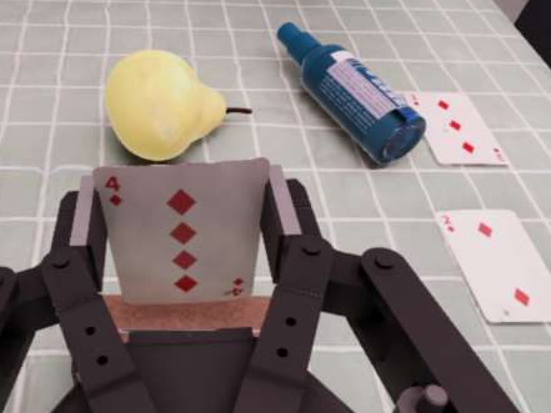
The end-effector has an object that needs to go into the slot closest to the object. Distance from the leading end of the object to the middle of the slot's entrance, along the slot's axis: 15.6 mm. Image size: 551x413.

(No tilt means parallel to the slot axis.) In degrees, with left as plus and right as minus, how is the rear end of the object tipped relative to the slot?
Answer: +6°
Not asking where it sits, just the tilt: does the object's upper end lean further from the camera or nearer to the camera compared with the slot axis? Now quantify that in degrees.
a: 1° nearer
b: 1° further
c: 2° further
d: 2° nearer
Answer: d
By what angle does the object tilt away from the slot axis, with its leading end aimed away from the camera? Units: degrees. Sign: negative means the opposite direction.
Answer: 2
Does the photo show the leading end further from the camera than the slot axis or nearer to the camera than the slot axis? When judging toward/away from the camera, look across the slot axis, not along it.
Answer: further
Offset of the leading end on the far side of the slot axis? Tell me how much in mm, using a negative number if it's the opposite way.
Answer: 7
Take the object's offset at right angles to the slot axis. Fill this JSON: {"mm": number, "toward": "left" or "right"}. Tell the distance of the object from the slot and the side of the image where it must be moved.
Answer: {"mm": 1, "toward": "right"}
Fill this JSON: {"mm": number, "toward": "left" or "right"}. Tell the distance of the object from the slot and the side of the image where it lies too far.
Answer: {"mm": 1, "toward": "left"}
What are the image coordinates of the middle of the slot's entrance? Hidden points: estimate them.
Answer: [185, 333]
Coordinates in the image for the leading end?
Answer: [187, 301]
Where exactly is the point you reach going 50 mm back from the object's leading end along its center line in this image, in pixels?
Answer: [183, 233]
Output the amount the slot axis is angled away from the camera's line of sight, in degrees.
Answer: 28°
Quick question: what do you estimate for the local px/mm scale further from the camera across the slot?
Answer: 2.0
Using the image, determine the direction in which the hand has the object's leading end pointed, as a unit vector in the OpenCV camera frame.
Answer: [0.07, 0.61, 0.79]
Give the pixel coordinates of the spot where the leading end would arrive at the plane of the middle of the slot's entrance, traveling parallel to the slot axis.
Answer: [184, 318]
